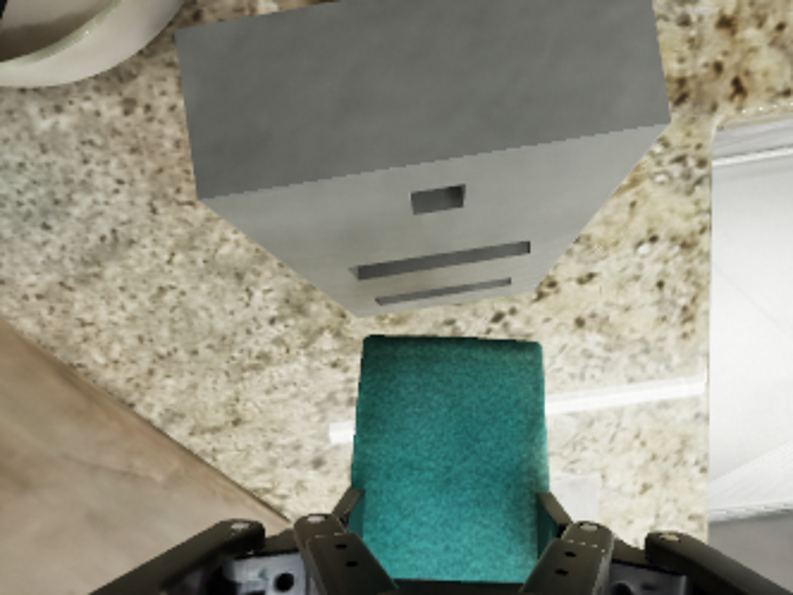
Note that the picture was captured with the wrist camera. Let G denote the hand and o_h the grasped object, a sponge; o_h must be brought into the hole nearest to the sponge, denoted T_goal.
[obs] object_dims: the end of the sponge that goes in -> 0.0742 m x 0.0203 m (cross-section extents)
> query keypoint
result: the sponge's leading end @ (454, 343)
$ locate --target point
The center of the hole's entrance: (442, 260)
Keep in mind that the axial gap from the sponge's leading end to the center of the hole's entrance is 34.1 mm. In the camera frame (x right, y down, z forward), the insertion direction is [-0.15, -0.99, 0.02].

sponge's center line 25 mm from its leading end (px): (453, 403)
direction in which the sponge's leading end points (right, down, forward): [0.02, -0.96, 0.26]
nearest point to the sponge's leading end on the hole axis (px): (454, 343)
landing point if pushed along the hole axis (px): (442, 261)
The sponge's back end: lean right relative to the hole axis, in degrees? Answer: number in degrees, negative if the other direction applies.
-9
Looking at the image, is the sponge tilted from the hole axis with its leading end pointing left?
no
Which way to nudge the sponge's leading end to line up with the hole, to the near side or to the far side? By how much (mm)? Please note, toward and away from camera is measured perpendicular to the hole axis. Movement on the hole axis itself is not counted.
Can't tell exactly from this view: somewhere between 8 mm to the near side and 7 mm to the far side. I'd look again from closer, or from another side.
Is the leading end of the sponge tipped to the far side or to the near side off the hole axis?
far side
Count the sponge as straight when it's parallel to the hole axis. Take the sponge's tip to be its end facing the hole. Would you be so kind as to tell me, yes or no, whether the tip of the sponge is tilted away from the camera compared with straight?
Yes
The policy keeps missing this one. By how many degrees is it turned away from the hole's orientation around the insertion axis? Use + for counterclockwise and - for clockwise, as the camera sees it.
-3°
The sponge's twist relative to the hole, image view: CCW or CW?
CW
